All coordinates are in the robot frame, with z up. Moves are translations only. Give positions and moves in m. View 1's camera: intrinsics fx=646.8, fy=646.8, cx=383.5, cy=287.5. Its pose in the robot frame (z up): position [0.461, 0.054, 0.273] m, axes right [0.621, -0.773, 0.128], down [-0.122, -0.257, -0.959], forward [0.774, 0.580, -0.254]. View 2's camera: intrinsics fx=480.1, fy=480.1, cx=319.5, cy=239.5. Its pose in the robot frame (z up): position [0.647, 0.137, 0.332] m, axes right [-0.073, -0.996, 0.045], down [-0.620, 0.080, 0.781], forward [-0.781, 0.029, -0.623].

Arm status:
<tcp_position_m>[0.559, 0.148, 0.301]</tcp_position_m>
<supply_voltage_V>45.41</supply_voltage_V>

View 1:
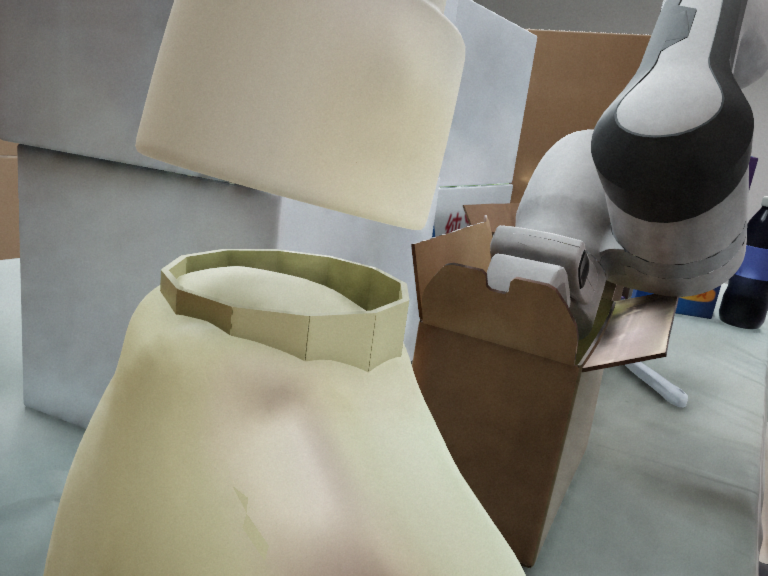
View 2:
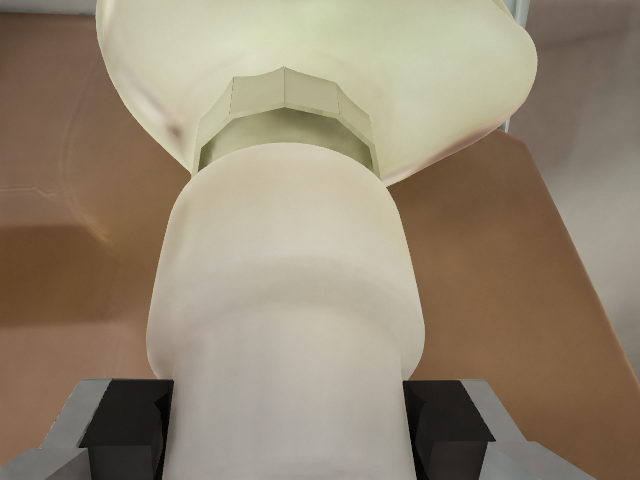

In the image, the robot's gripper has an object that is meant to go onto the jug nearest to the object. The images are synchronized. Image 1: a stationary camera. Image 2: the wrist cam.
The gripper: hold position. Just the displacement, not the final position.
[0.000, 0.000, 0.000]
